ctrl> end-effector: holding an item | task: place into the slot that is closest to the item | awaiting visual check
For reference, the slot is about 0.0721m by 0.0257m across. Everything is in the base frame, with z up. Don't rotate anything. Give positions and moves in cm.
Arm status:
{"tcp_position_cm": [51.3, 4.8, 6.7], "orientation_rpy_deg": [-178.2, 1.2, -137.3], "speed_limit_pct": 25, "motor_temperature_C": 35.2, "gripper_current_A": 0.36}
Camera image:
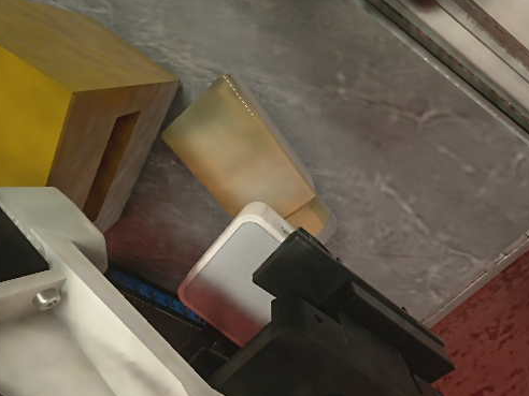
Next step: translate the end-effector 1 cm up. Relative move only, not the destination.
[0.0, 0.0, 1.0]
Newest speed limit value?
25%
